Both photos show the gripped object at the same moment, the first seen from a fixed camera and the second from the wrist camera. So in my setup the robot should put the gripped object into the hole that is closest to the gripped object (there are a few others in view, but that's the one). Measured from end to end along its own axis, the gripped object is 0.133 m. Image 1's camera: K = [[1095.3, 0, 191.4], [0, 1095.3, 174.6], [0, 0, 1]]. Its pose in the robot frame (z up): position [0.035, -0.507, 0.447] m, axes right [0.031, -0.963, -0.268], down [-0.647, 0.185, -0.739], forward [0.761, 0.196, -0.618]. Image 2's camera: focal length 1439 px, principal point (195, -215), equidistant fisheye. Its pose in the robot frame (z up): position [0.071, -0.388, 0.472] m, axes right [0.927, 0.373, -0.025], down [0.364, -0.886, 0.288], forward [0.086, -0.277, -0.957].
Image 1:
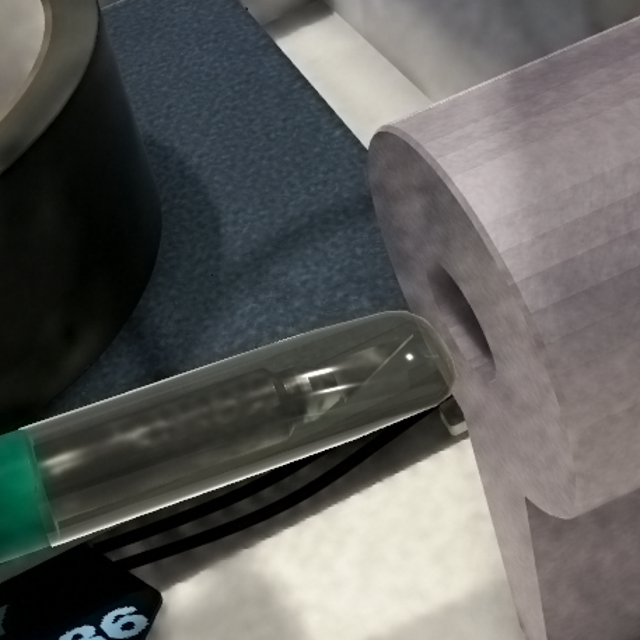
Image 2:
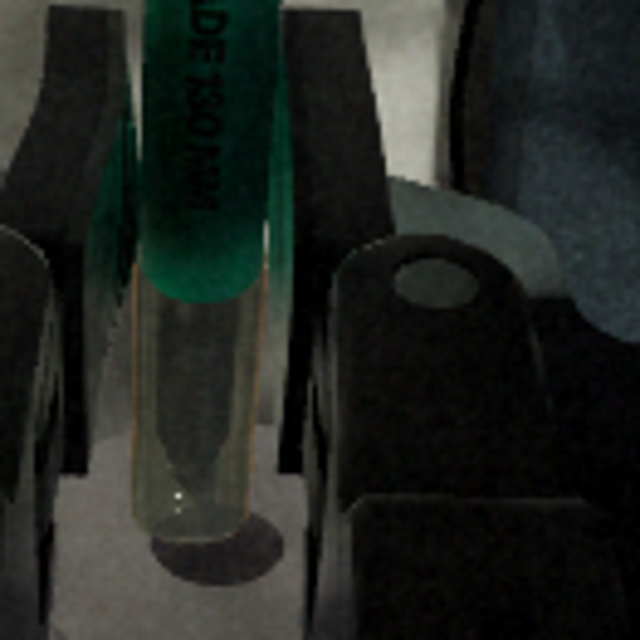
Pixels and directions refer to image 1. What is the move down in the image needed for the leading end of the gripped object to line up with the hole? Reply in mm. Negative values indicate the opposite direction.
-2
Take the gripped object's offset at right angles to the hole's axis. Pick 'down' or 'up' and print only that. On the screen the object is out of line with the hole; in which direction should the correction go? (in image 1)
up
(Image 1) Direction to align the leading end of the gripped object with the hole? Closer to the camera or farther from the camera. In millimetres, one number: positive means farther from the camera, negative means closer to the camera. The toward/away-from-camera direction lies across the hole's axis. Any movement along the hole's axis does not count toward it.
3
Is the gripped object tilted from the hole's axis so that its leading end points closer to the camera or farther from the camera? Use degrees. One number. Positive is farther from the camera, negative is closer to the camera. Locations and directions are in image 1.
6
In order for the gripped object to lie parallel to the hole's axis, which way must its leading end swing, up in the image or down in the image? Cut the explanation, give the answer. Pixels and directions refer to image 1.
up
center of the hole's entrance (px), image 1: (459, 319)
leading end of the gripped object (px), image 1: (441, 346)
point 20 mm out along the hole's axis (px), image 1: (296, 392)
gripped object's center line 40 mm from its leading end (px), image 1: (85, 468)
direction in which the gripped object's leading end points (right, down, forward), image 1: [0.94, -0.29, 0.16]
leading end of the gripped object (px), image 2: (187, 530)
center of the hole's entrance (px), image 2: (217, 544)
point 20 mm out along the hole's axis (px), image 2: (226, 424)
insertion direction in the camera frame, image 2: [-0.04, 0.96, 0.29]
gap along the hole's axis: 4 mm
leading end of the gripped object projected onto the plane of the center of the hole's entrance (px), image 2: (186, 552)
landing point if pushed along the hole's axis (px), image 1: (473, 331)
